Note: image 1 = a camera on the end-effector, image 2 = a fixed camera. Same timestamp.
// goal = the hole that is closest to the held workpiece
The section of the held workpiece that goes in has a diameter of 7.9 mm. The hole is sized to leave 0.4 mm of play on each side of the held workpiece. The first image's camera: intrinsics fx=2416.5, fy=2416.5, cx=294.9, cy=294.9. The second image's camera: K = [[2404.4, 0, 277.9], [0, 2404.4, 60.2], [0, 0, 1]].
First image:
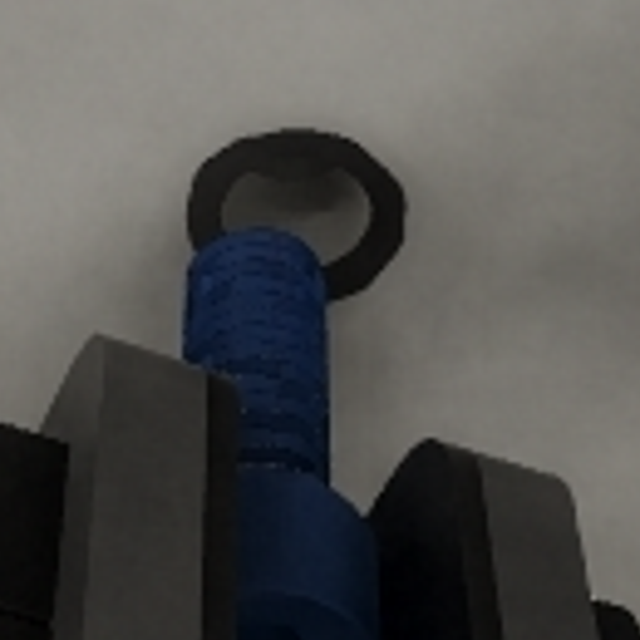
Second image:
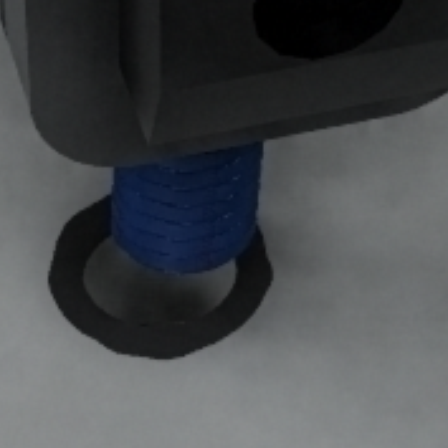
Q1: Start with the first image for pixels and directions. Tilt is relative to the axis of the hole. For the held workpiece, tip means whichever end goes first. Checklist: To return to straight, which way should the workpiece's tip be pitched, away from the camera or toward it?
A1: The tip should be pitched 4° away from the camera.
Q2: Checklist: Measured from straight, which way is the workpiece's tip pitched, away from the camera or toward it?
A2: The tip is pitched 4° toward the camera.
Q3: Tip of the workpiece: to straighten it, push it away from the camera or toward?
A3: Away
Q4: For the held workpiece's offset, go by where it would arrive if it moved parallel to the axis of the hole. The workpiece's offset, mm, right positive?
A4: -2.4 mm
